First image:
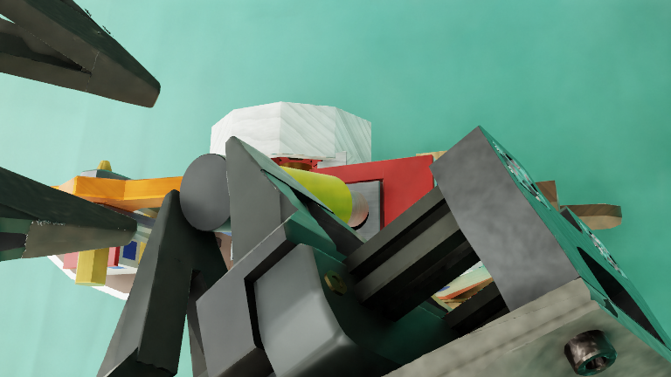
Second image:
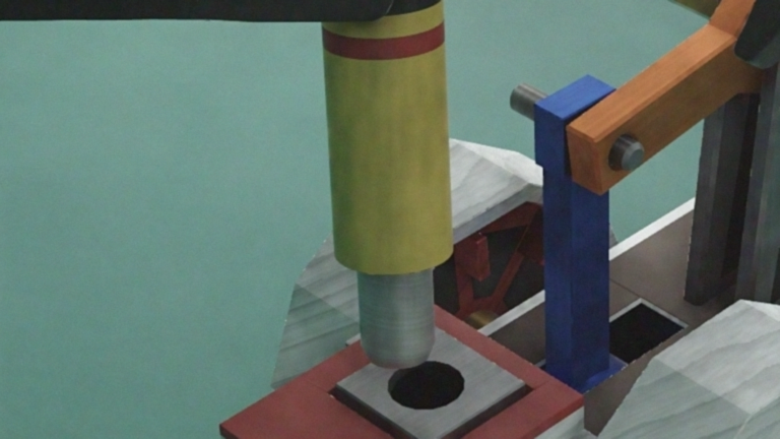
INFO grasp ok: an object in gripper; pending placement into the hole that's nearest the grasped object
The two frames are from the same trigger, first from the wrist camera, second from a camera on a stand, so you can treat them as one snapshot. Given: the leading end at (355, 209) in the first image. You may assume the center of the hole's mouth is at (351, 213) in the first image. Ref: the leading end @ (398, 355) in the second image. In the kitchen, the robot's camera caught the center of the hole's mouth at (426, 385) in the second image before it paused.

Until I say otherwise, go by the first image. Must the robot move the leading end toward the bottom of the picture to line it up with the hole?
No
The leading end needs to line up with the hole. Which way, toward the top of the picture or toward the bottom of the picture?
Up
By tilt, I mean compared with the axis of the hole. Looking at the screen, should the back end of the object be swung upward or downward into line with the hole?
upward
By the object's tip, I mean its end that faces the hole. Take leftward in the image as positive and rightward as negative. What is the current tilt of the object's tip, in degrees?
-9.6°
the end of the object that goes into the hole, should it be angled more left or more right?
left
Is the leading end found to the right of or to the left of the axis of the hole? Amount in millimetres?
5.5 mm right
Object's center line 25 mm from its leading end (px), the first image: (320, 205)
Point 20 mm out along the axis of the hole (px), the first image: (332, 201)
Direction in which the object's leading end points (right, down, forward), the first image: [0.53, 0.08, 0.85]
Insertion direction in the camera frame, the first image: [0.38, 0.27, 0.88]
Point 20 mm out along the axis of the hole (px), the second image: (421, 301)
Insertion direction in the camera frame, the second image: [0.05, 0.81, 0.58]
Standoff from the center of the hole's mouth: 9.7 mm
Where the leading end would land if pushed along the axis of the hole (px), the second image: (401, 396)
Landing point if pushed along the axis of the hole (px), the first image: (364, 215)
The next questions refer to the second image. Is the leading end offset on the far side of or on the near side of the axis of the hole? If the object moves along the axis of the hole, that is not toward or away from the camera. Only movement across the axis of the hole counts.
Near side
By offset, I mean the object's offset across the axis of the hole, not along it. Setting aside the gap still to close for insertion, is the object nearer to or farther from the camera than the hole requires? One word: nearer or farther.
nearer
